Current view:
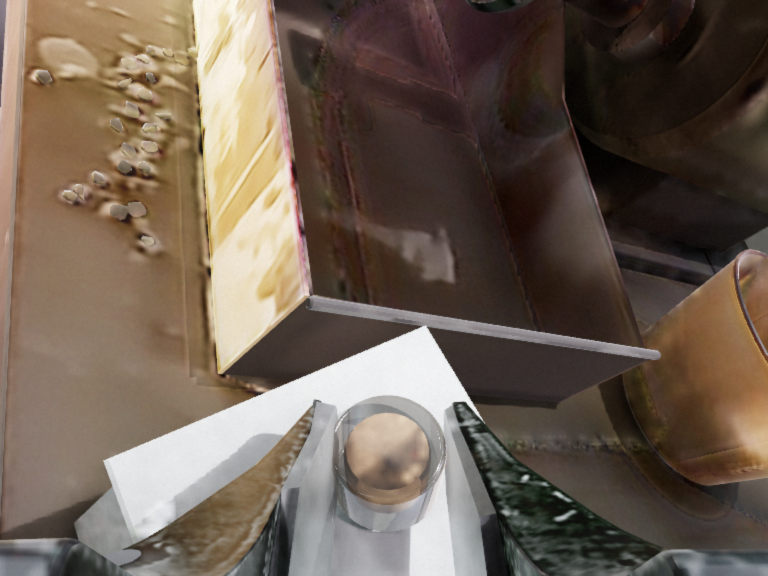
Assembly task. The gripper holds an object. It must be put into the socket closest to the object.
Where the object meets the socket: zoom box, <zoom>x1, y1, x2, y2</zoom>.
<zoom>280, 326, 530, 576</zoom>
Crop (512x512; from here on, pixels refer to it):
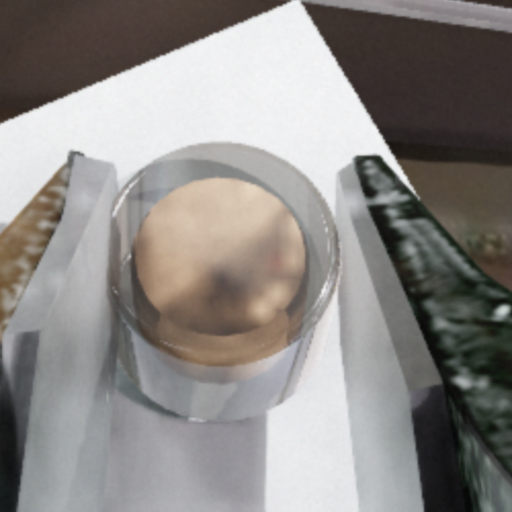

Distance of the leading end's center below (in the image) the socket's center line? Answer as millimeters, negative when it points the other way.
+4

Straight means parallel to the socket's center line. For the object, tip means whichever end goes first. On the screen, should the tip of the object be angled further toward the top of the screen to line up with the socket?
Yes

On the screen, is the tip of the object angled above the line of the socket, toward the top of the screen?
No

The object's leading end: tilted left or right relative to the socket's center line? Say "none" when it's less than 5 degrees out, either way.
right

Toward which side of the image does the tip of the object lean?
Right

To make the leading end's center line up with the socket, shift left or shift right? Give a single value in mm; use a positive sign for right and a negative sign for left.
-2

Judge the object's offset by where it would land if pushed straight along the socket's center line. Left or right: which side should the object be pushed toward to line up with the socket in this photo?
left

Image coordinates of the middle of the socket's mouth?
x=197, y=283

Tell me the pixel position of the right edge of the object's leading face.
x=330, y=308

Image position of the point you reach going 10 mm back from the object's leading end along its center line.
x=219, y=272

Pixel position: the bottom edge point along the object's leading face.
x=219, y=423

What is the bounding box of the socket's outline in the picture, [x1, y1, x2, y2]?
[65, 158, 324, 420]

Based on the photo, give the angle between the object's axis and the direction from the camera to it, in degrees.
23

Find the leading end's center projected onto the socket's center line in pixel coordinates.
x=203, y=274

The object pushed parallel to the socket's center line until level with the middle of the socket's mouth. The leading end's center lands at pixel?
x=212, y=319

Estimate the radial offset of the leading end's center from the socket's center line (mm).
4
